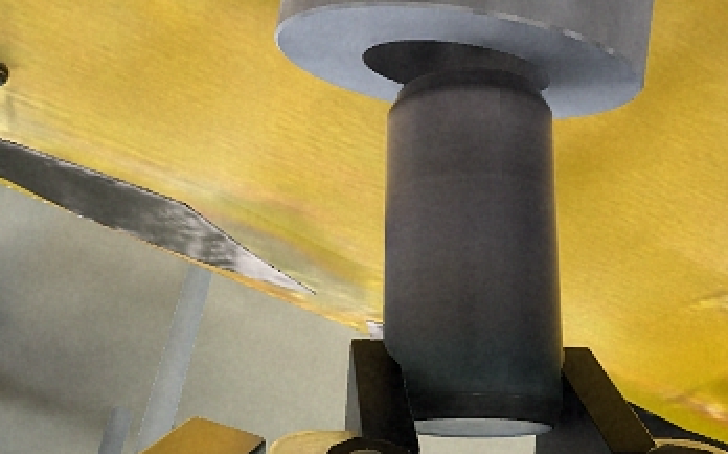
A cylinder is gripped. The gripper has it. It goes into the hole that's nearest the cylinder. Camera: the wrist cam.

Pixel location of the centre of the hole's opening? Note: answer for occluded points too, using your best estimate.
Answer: (455, 71)

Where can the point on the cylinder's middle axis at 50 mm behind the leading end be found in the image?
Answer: (473, 401)

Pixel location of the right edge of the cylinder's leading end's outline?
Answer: (543, 98)

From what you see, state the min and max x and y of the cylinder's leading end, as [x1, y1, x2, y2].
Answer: [393, 65, 543, 127]

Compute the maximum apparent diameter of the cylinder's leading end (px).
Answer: 149 px

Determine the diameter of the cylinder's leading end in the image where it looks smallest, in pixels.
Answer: 62 px

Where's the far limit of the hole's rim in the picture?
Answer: (452, 95)

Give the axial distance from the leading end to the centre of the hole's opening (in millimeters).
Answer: 5.0 mm

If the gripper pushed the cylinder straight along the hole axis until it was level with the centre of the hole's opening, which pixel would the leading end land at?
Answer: (472, 69)

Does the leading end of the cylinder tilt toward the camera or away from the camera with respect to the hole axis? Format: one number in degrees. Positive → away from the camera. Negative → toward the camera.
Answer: 10

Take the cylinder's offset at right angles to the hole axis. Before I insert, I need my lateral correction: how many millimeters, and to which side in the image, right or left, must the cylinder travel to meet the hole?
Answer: 2.8 mm, left

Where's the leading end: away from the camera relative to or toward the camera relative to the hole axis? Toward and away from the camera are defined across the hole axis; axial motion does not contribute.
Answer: toward

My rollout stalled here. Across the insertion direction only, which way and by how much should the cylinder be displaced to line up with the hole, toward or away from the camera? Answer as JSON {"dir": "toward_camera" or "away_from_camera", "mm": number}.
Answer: {"dir": "away_from_camera", "mm": 2.4}

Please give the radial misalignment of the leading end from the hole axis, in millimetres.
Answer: 3.7 mm
